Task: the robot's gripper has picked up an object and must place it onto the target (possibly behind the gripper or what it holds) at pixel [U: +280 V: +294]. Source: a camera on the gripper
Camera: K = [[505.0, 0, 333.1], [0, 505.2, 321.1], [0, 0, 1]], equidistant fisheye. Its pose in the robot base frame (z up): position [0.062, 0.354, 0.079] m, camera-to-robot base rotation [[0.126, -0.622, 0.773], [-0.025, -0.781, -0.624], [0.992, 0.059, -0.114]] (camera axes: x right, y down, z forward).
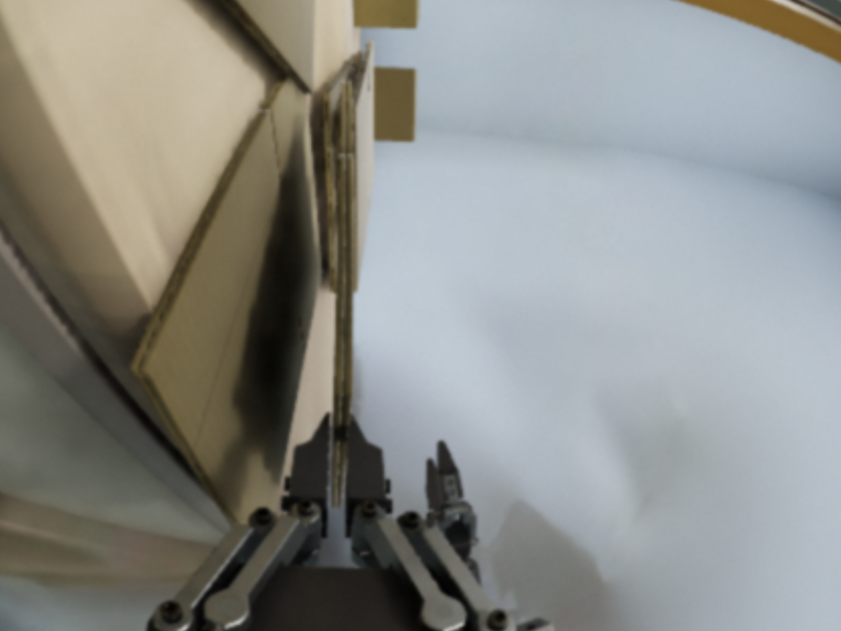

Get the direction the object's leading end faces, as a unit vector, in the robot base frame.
[-0.11, 0.04, -0.99]
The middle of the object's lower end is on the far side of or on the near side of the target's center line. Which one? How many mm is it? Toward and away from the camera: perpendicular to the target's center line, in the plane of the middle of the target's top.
Unclear from this view: somewhere between 10.0 mm to the near side and 14.0 mm to the far side. I'd look again from closer, or from another side.
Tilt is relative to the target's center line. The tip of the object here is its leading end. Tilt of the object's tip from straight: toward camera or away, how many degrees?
Toward, 6°
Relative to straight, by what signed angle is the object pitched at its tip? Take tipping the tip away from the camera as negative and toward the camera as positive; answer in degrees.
+6°
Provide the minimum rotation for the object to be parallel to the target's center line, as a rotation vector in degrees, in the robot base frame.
[-2, -6, 0]
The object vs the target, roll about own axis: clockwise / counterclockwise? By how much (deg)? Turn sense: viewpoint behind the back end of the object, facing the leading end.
Counterclockwise, 7°
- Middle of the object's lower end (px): [335, 298]
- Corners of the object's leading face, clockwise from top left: [340, 79], [337, 262], [330, 509], [332, 389]
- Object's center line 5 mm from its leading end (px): [344, 298]
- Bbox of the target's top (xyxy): [147, 49, 321, 563]
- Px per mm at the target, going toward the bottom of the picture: 1.6
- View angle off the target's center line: 77°
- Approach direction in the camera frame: [-0.99, -0.06, 0.11]
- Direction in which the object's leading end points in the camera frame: [-1.00, -0.02, 0.01]
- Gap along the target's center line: 33.8 mm
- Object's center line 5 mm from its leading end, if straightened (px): [344, 298]
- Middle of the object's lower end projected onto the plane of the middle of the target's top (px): [280, 295]
